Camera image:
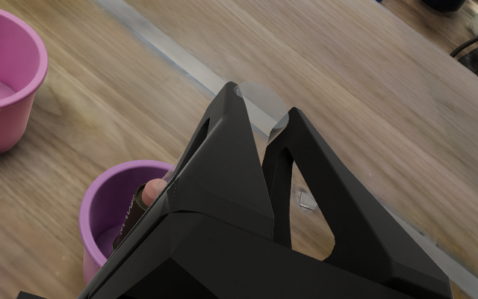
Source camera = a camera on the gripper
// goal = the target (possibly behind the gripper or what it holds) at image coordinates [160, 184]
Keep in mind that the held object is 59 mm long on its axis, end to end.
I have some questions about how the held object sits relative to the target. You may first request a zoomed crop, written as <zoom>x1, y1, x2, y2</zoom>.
<zoom>130, 160, 240, 270</zoom>
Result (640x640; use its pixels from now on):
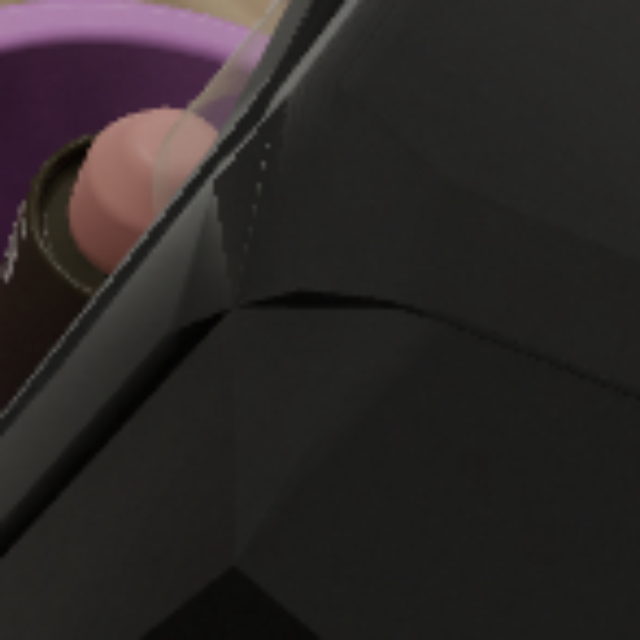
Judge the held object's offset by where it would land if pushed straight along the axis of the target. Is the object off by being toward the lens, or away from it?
Toward the lens, 3 mm.
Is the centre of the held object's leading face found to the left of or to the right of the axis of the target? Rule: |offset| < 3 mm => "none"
right
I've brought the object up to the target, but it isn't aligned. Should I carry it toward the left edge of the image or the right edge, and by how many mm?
The left edge, 9 mm
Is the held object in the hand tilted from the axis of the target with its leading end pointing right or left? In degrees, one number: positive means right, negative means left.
-9
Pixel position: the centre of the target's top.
(178, 140)
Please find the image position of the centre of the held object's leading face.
(294, 218)
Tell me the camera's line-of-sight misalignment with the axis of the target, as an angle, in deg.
36°
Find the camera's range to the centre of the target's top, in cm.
19.5 cm
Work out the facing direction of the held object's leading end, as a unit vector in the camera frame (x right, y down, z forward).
[-0.51, 0.54, 0.67]
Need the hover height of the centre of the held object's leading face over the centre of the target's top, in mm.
2 mm
